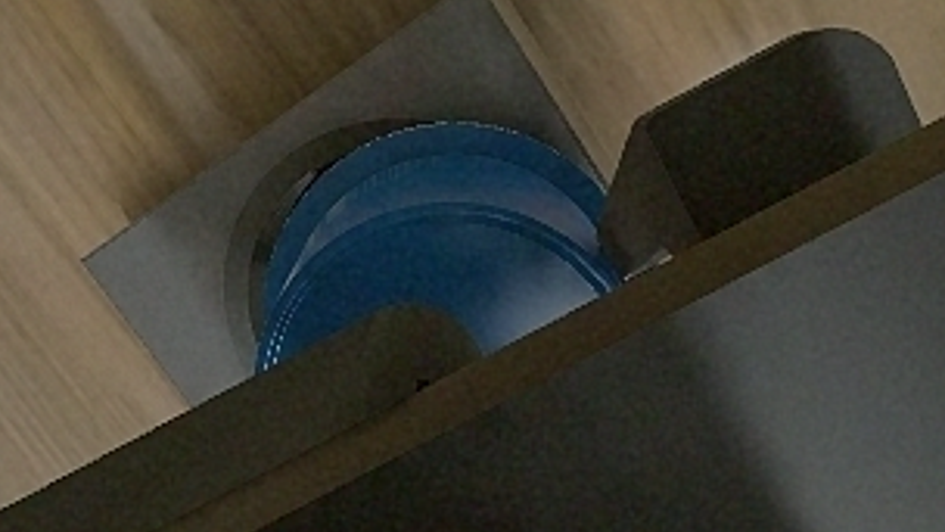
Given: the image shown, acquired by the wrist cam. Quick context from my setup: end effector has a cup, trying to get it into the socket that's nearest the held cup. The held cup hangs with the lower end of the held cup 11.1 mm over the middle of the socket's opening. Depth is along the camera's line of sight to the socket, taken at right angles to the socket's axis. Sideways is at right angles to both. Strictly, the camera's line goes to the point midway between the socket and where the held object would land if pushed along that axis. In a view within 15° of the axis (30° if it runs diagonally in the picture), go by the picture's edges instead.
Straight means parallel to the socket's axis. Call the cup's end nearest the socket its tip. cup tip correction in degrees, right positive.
6
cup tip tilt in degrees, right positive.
-6
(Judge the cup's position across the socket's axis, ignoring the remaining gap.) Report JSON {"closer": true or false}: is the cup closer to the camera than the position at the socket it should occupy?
{"closer": true}
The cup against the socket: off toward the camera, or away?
toward the camera
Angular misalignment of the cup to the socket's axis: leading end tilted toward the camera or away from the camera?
away
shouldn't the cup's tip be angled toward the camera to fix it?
yes
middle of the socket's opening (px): (408, 316)
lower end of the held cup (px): (456, 308)
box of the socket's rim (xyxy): [247, 147, 581, 467]
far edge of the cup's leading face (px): (372, 463)
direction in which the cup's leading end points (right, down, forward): [-0.02, -0.14, 0.99]
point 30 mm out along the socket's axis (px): (369, 378)
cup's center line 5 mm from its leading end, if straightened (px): (451, 318)
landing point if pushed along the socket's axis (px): (465, 289)
